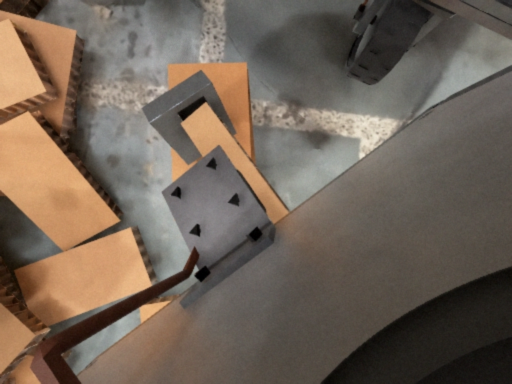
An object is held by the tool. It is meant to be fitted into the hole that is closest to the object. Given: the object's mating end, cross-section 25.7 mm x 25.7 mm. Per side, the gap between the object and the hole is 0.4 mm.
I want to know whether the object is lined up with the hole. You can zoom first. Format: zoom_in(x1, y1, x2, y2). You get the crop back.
zoom_in(150, 70, 250, 170)
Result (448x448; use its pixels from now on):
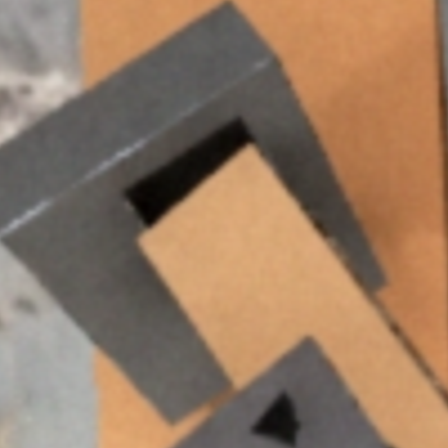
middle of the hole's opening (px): [216, 205]
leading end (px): [229, 224]
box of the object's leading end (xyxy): [136, 142, 312, 297]
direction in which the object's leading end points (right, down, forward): [-0.55, -0.77, 0.31]
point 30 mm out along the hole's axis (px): [284, 304]
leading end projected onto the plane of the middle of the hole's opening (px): [216, 206]
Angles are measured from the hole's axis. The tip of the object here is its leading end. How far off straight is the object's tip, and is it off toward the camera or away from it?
12°, toward the camera
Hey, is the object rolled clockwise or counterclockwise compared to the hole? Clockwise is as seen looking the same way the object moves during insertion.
counterclockwise
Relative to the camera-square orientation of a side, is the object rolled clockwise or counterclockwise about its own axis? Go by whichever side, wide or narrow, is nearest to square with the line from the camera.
counterclockwise
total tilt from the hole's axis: 12°
